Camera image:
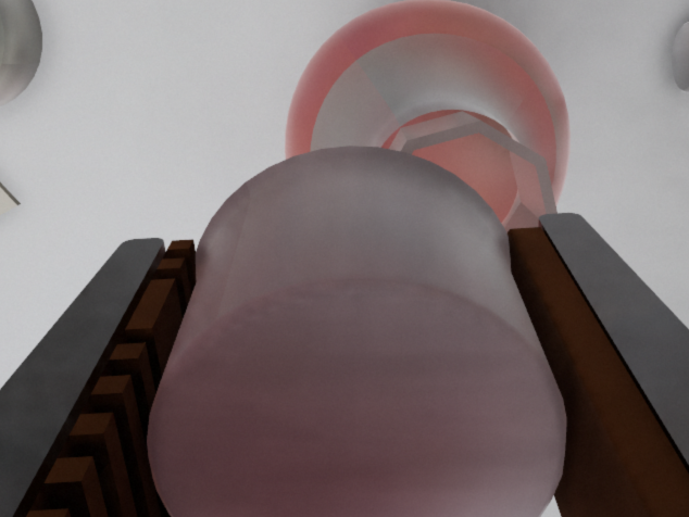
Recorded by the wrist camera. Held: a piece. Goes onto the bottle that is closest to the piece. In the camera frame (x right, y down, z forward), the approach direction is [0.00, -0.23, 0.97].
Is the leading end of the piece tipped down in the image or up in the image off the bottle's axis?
Up
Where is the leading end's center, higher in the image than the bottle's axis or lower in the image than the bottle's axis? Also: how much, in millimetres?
Lower, 3 mm
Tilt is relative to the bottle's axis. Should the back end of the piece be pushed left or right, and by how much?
Left, 2°
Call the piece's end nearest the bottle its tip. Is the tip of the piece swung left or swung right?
It's swung left.
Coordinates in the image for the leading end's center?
[355, 302]
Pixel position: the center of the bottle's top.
[465, 217]
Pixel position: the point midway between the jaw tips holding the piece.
[355, 301]
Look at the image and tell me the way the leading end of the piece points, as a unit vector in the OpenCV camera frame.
[-0.02, -0.44, 0.90]
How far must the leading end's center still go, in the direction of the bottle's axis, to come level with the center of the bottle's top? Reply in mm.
Unclear from nearly end-on: about 18 to 29 mm. A look from the side would settle it.
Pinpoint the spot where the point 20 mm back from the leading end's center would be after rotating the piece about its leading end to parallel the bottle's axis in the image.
[350, 389]
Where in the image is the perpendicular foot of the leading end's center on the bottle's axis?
[496, 268]
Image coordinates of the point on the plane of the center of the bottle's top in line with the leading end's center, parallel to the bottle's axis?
[358, 243]
